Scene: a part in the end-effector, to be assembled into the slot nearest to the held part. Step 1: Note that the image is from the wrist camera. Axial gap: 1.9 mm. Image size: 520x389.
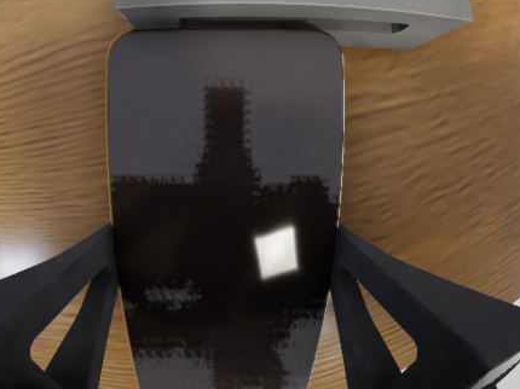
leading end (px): (225, 28)
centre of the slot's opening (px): (300, 23)
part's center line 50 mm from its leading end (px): (224, 189)
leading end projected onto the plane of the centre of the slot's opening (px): (224, 23)
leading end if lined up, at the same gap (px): (300, 29)
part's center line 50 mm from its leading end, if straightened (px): (226, 192)
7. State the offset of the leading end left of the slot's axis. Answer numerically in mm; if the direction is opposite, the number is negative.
23.7
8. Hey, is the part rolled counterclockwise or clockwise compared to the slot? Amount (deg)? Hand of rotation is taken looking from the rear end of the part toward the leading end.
0°
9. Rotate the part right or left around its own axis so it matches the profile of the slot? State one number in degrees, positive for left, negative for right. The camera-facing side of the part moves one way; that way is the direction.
0
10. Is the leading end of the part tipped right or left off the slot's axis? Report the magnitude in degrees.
right, 1°
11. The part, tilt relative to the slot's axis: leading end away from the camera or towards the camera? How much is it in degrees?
towards, 4°
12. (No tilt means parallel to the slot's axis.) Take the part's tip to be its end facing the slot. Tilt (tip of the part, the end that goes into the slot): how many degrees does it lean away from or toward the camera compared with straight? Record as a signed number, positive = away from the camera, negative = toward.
-4°
